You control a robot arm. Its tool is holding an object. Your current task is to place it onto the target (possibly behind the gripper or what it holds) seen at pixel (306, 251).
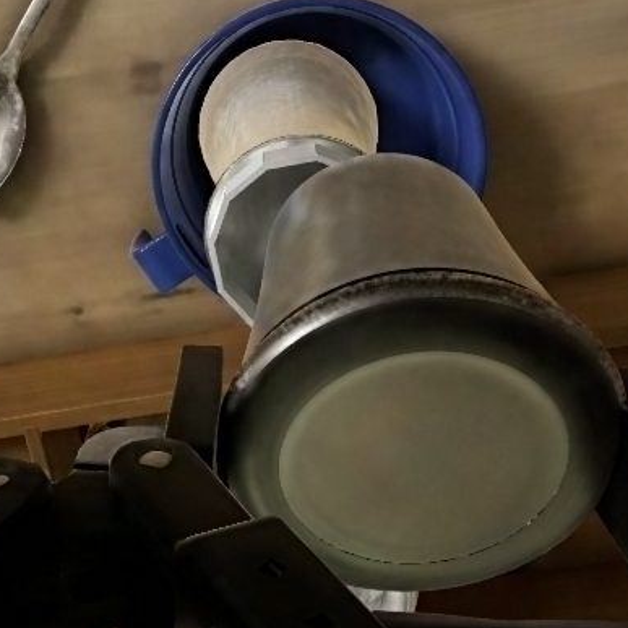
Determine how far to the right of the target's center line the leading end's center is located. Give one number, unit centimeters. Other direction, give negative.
1.50
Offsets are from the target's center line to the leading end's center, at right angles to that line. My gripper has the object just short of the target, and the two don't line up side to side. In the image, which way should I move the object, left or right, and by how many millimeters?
Left, 15.0 mm
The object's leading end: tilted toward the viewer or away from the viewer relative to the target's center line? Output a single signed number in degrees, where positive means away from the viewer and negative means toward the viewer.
-12
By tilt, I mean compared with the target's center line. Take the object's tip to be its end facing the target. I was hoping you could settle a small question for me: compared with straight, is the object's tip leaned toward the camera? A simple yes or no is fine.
Yes
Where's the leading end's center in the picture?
(378, 255)
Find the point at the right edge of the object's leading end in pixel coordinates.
(491, 229)
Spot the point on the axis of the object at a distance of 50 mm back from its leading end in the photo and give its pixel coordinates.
(411, 409)
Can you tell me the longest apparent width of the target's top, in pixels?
197 px
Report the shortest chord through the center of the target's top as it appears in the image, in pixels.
184 px
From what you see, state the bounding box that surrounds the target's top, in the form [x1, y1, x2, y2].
[208, 154, 405, 342]
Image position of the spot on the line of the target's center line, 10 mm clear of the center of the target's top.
(308, 266)
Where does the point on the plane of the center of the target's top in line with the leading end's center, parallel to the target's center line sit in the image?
(373, 242)
